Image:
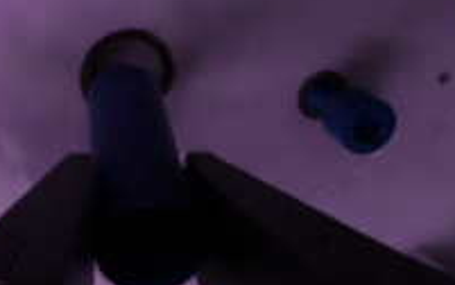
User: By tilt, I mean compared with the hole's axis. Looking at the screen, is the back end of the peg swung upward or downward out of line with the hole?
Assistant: downward
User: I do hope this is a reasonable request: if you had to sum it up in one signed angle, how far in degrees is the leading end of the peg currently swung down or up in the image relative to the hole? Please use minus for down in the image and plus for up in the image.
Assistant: +5°
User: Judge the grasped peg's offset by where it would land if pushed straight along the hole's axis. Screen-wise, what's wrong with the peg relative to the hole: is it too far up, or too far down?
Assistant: It's too far down on the screen.
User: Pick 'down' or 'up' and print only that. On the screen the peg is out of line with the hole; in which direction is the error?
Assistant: down
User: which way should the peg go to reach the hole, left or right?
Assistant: right
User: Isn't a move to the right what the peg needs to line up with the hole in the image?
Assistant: Yes
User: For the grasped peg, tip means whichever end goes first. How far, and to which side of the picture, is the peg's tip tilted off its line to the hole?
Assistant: 10° to the right
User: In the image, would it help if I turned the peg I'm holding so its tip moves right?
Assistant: No
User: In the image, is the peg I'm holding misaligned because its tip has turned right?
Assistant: Yes
